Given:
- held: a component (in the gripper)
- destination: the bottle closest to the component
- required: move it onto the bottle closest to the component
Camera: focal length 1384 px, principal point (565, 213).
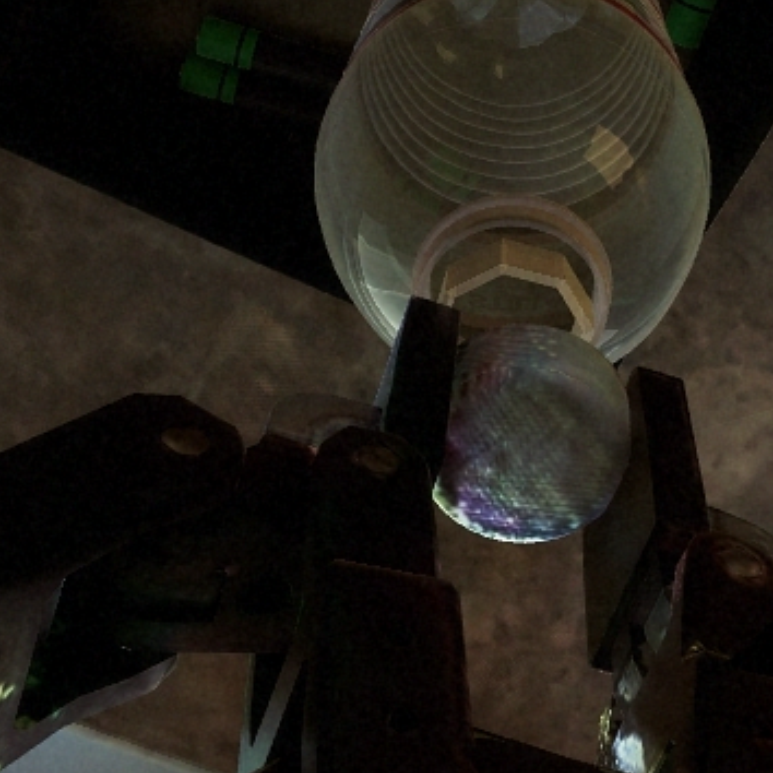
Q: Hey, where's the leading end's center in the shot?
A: (525, 413)
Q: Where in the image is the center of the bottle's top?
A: (511, 338)
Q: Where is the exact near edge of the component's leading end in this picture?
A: (526, 322)
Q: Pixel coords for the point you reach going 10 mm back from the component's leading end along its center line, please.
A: (523, 458)
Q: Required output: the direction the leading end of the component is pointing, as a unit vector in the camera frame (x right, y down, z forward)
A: [-0.01, -0.42, 0.91]
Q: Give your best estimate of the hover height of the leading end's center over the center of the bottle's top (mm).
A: 5.1
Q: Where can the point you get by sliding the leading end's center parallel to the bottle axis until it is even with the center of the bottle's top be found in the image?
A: (525, 392)
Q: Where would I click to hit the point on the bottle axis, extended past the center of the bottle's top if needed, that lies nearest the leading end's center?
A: (511, 357)
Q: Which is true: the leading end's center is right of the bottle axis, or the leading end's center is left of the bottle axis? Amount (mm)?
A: 1.9 mm right
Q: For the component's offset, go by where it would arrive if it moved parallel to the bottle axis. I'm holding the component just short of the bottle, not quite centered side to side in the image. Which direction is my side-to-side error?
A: Rightward.
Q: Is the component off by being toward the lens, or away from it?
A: Away from the lens, 8.3 mm.
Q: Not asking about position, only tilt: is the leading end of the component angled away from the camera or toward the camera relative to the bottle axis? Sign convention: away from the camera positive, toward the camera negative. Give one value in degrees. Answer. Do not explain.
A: 0
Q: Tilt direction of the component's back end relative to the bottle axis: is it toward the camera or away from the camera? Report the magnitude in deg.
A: 0°
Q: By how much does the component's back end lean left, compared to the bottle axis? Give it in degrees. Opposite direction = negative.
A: 1
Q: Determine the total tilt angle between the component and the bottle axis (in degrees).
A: 1
